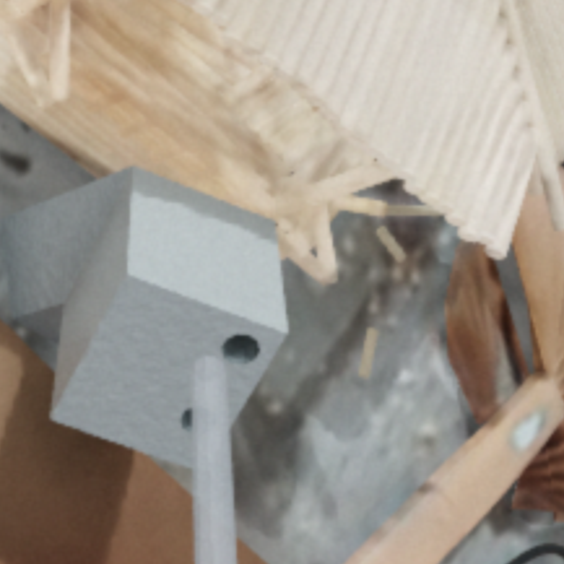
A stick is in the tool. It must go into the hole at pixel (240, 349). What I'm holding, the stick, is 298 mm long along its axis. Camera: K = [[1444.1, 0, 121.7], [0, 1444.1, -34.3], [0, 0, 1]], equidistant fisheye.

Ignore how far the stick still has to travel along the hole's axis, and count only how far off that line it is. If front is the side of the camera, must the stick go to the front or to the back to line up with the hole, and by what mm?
To the back, 3 mm.
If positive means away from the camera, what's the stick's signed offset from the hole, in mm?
-3 mm
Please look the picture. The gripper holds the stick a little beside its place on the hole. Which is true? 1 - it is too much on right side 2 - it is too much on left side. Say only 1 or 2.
2
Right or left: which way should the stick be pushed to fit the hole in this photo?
It should be pushed to the right.
